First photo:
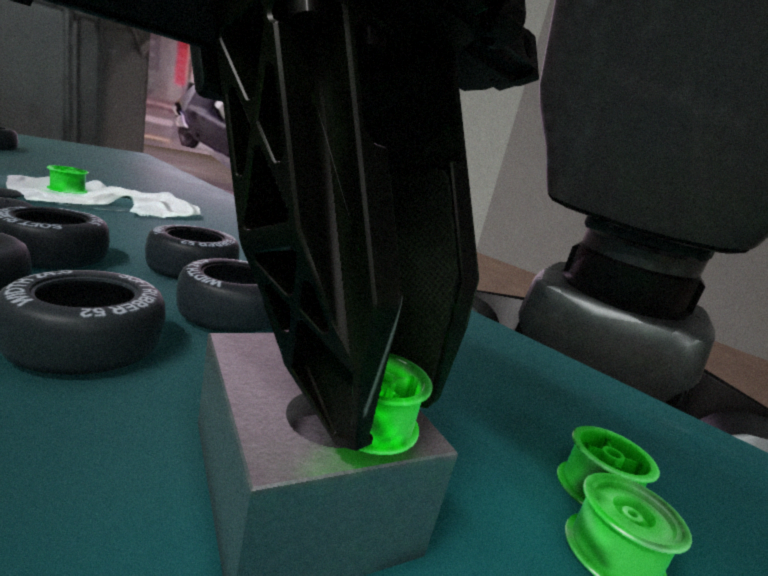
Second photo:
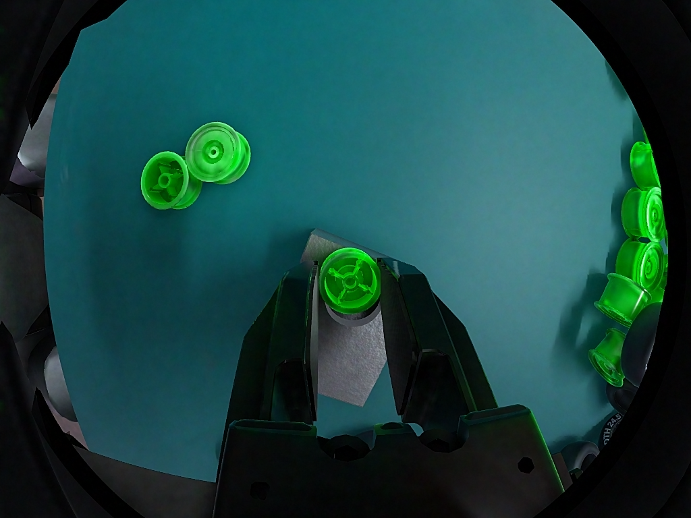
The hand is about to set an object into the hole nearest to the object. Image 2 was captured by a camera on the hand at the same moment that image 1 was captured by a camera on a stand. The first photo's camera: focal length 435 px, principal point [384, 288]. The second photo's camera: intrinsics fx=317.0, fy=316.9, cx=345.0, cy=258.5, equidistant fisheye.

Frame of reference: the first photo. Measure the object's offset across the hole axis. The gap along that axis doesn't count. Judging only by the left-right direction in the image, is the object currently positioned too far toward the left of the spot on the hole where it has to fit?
No

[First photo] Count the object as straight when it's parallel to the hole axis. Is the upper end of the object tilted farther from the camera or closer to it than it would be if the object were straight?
closer

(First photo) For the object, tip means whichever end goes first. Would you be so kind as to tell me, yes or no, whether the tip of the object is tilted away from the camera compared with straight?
Yes

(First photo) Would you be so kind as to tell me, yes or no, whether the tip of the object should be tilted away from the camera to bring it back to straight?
No

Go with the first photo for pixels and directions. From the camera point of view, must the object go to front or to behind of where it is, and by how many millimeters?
To behind, 4 mm
